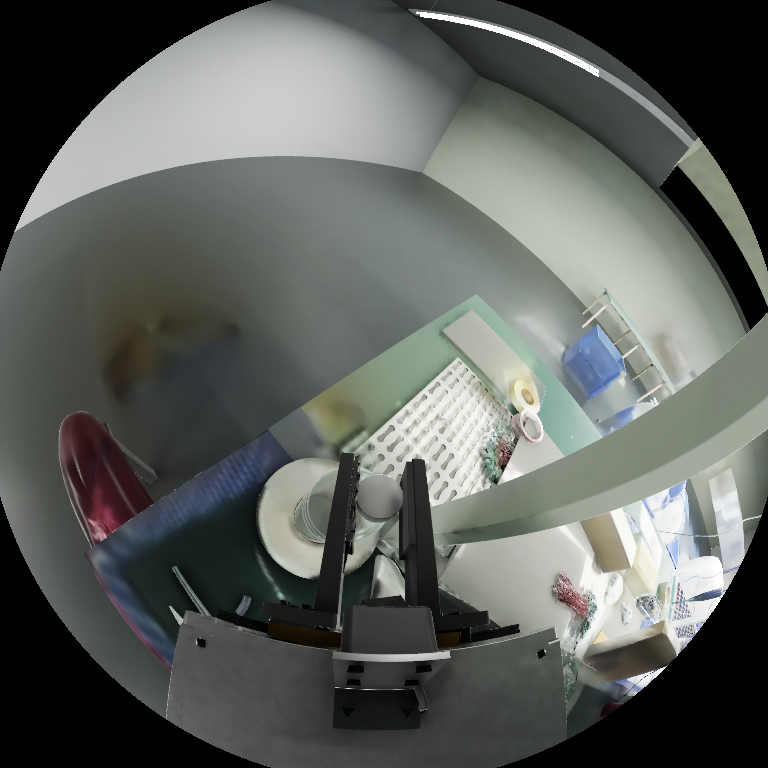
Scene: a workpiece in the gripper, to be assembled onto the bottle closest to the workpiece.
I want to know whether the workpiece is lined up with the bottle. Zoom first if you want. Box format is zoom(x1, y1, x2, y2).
zoom(310, 450, 430, 570)
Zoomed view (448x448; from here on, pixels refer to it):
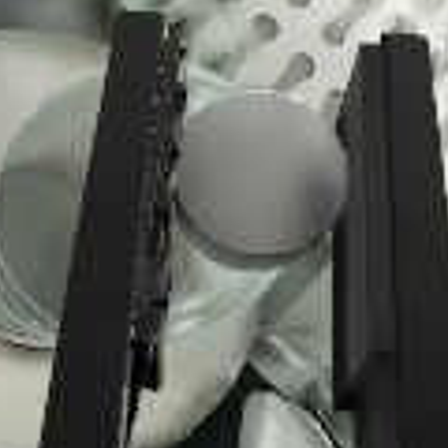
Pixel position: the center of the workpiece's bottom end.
(252, 193)
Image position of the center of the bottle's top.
(256, 149)
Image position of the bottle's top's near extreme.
(197, 175)
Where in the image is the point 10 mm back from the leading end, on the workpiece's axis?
(258, 178)
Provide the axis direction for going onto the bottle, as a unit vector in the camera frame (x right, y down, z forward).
[-0.38, 0.52, 0.76]
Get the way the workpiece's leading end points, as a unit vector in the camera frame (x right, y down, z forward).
[-0.11, 0.60, 0.79]
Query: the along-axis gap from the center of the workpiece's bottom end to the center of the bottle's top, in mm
7.2
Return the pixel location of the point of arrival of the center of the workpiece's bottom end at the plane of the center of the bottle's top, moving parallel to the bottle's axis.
(235, 199)
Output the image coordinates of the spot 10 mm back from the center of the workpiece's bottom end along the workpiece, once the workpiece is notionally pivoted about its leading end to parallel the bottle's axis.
(278, 182)
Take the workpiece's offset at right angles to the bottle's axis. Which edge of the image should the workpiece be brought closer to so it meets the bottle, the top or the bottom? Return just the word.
top
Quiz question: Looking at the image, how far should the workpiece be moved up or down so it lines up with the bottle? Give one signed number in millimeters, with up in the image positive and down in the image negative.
+6.0 mm
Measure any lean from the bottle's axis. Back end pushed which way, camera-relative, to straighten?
Away from the camera.
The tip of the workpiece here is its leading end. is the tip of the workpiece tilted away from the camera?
yes
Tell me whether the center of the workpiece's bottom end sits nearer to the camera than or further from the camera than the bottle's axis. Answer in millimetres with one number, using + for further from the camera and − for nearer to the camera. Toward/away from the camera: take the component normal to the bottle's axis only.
-7.0
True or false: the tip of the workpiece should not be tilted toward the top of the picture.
False
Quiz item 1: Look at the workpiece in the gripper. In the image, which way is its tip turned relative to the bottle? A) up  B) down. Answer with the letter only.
B
